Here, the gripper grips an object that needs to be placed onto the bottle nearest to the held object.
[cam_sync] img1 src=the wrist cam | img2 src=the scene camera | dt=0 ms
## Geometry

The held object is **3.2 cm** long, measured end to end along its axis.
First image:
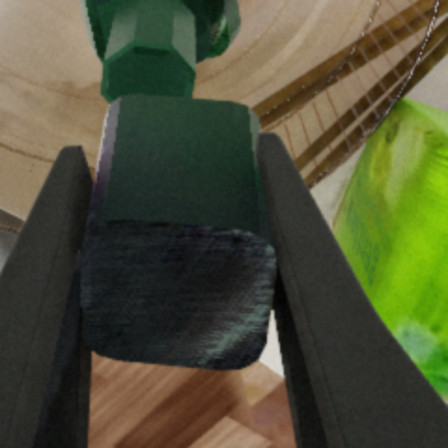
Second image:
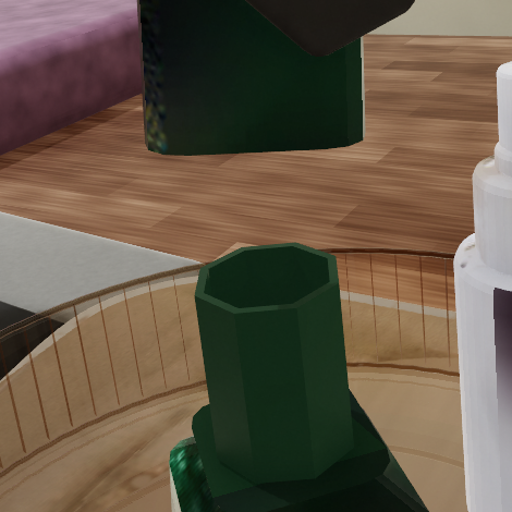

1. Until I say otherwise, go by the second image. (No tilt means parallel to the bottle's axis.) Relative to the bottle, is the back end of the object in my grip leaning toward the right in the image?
Yes
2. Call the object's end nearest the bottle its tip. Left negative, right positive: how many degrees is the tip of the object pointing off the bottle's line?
-4.0°
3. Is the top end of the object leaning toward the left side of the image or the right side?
Right side
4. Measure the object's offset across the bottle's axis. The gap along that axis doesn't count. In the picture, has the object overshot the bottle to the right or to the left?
It has overshot to the right.
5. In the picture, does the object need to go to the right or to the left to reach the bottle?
It needs to go to the left.
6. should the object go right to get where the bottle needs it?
no
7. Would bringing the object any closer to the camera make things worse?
Yes
